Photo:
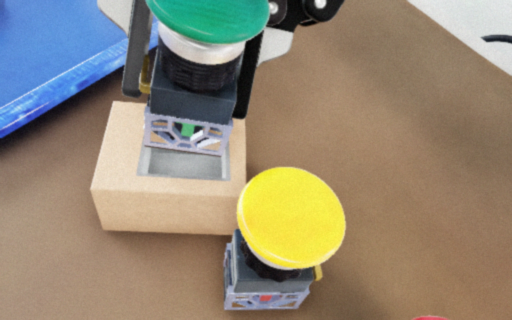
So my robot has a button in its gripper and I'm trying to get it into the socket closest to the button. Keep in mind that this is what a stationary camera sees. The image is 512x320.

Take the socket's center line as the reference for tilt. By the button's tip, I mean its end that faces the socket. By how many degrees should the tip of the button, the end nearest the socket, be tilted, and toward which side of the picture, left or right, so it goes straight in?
5.6° to the right
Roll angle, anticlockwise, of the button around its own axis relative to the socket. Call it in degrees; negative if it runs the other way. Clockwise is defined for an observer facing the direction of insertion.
-0.8
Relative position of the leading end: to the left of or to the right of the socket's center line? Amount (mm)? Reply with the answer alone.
Left, 0.6 mm
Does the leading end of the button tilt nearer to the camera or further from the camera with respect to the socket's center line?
Further
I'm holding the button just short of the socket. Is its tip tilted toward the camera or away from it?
Away from the camera.
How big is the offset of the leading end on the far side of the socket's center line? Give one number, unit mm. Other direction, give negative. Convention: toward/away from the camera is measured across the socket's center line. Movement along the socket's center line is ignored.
2.4
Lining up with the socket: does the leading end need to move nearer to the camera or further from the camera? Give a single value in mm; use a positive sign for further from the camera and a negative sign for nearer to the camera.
-2.4
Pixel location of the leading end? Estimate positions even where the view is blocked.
[185, 133]
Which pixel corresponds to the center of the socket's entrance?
[186, 152]
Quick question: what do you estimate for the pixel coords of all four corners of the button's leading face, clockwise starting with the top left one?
[150, 108], [223, 120], [221, 158], [143, 147]
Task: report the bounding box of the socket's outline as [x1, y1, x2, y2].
[141, 128, 226, 178]
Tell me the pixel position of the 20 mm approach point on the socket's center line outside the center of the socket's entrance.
[187, 125]
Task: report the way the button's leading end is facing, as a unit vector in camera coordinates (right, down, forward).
[-0.26, 0.51, 0.82]
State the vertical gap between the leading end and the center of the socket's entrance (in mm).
12.0 mm
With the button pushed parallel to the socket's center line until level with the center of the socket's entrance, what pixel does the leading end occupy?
[185, 149]
